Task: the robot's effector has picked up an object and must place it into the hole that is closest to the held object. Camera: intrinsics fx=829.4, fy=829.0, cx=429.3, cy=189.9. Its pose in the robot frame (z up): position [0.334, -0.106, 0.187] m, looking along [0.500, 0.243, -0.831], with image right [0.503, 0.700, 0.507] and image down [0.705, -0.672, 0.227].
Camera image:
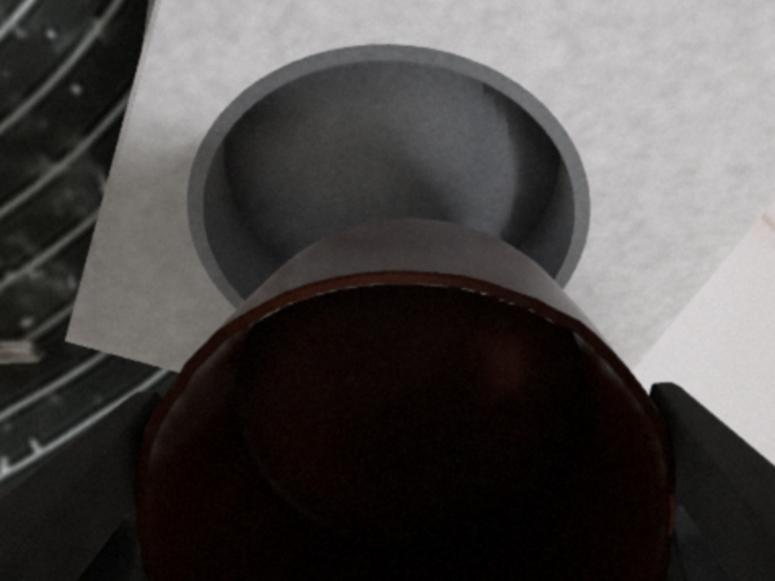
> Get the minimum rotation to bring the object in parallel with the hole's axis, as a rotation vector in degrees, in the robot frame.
[9, 14, 10]

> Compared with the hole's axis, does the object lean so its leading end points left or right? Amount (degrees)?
right, 1°

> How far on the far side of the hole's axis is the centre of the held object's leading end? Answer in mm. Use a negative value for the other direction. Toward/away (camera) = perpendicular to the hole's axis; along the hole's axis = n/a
13

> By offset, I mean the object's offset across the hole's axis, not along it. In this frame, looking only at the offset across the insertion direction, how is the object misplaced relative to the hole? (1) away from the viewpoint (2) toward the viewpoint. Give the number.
1

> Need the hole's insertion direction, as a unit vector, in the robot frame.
[0.00, 0.58, -0.82]

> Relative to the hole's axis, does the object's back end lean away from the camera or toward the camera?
toward

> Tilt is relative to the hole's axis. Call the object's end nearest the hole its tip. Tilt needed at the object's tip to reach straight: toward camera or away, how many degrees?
Toward, 19°
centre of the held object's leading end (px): (411, 388)
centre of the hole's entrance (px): (389, 227)
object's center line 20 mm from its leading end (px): (408, 466)
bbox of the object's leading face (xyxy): [229, 215, 592, 542]
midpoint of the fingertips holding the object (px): (406, 421)
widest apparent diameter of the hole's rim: 372 px
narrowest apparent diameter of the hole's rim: 295 px
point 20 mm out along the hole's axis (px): (386, 311)
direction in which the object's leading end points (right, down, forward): [0.00, -0.27, 0.96]
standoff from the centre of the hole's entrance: 23 mm
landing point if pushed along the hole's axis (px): (412, 289)
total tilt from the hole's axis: 19°
